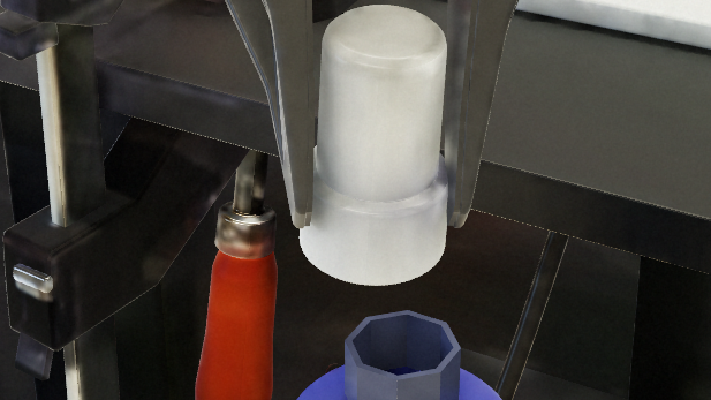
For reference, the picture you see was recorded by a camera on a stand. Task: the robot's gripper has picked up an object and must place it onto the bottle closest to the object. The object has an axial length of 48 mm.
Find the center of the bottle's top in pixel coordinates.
(402, 344)
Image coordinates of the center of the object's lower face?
(372, 240)
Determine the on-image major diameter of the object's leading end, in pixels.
145
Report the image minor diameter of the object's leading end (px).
89
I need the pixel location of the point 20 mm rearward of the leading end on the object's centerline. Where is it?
(376, 157)
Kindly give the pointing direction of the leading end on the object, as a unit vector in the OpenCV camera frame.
[-0.05, 0.81, 0.59]
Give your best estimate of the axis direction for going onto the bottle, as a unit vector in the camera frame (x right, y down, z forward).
[-0.02, 0.84, 0.53]
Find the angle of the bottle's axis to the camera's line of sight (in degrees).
53
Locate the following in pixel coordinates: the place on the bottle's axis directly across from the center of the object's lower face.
(404, 241)
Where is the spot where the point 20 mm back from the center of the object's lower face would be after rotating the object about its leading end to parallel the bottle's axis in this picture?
(373, 153)
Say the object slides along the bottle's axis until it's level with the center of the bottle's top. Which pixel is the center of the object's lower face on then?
(371, 343)
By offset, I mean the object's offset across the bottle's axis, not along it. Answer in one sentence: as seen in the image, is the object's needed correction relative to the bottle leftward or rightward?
Its needed correction is rightward.
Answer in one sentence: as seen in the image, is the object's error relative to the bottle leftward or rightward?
Its error is leftward.
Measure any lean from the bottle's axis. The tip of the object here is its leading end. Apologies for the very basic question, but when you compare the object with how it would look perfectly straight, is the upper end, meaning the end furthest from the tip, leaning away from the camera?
No
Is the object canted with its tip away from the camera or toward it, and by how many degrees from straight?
Tip away from the camera, 4°
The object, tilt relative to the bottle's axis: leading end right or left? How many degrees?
2 degrees left
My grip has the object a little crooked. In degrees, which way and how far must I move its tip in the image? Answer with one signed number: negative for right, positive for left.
-2°
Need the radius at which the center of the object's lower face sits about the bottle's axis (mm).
6.3
